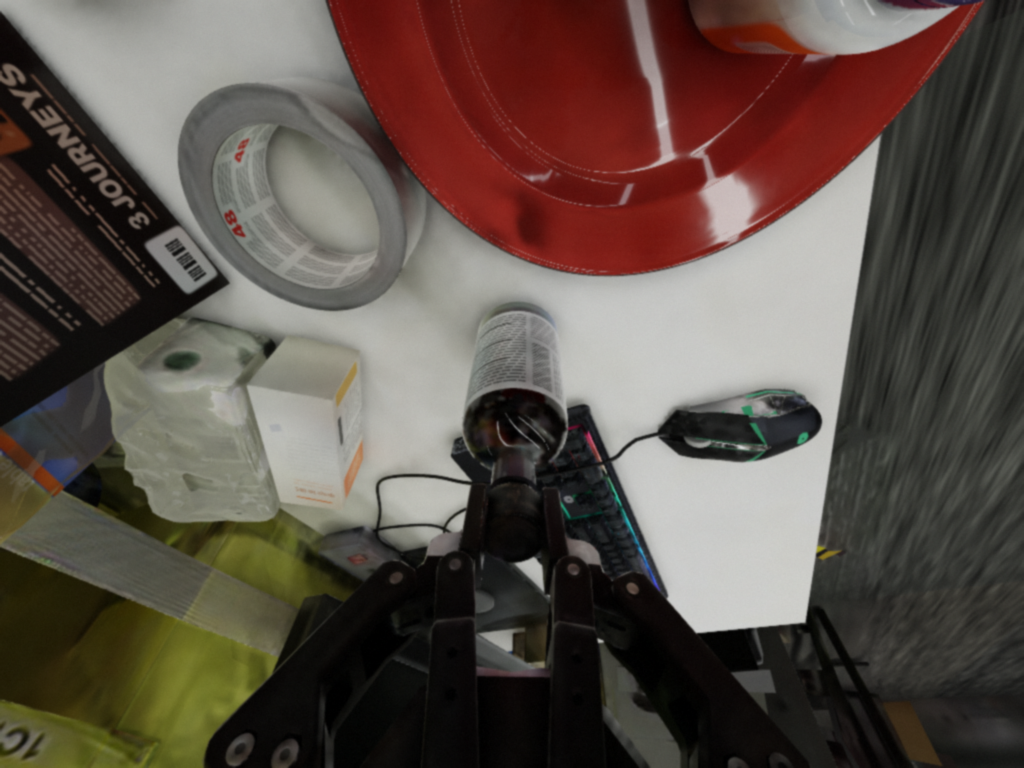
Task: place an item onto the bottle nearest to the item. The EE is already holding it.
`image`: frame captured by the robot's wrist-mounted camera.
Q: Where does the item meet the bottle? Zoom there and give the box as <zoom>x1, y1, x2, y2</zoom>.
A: <zoom>460, 470, 610, 620</zoom>
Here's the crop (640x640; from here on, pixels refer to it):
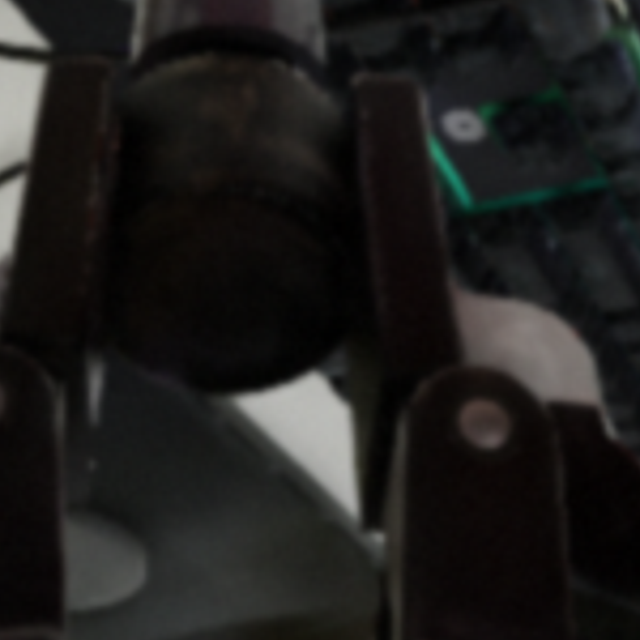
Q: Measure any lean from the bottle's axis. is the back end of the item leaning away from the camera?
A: no
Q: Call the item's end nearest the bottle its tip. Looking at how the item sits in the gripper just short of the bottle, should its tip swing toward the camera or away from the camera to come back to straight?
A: Its tip should swing 21° toward the camera.
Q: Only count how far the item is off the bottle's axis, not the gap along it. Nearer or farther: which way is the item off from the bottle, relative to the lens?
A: Nearer
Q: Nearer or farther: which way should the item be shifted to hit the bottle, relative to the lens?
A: Farther
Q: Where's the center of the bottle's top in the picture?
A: x=227, y=81
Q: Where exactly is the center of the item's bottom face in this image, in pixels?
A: x=225, y=157
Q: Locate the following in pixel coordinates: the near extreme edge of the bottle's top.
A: x=229, y=23
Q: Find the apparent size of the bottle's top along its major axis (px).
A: 196 px
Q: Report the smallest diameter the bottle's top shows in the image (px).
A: 110 px
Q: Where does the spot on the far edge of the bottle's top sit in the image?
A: x=226, y=134
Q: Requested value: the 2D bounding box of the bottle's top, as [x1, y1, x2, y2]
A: [130, 24, 326, 133]
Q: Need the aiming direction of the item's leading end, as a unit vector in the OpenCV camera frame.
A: [0.01, -0.35, 0.94]
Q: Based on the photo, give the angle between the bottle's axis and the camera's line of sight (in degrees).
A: 57 degrees
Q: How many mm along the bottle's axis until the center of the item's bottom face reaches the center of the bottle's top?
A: 11.6 mm
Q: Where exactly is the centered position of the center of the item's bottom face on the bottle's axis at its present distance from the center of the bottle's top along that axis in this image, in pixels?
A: x=225, y=174
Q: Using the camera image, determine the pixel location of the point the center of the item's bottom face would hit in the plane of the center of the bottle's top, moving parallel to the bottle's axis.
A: x=227, y=63
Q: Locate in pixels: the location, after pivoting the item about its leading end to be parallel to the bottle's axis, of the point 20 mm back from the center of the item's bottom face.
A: x=219, y=343
